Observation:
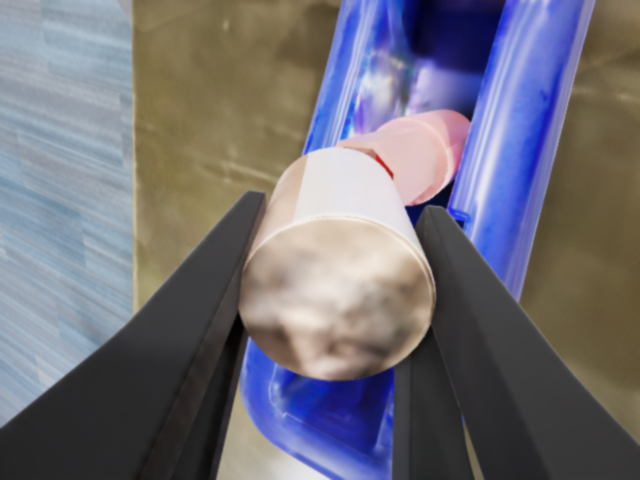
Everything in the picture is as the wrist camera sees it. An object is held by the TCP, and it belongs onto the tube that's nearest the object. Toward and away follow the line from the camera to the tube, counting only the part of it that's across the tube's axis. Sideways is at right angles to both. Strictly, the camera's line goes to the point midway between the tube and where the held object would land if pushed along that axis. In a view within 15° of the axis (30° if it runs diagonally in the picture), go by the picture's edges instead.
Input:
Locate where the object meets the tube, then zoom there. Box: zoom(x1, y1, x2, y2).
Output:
zoom(110, 20, 470, 380)
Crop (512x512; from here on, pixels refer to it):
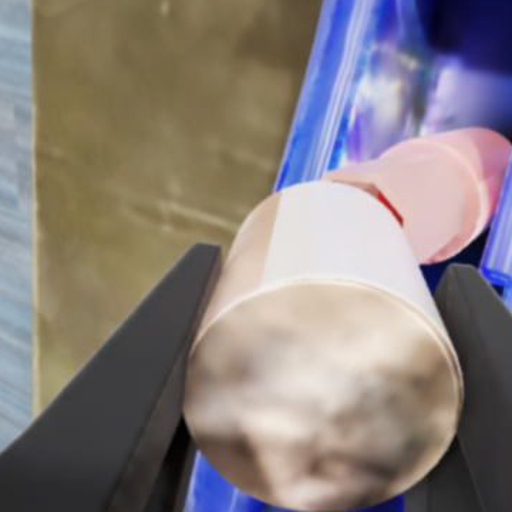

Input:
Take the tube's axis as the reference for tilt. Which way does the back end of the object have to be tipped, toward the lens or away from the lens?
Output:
Away from the lens

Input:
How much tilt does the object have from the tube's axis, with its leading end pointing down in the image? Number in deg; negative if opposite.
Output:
-18

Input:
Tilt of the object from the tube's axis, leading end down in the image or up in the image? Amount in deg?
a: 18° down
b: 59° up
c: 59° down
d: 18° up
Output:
d

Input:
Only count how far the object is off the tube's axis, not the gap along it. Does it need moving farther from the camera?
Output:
No.

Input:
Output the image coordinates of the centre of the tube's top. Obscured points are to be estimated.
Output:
(350, 236)

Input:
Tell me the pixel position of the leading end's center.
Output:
(320, 268)

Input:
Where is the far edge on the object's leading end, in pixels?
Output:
(250, 315)

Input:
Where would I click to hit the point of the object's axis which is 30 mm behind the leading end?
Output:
(321, 376)

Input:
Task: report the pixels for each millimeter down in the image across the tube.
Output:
6.5

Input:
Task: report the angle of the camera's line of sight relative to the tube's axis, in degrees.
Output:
27°

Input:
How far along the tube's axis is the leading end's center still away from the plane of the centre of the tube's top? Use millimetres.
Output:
8 mm

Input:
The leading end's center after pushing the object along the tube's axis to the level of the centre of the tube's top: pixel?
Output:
(344, 256)
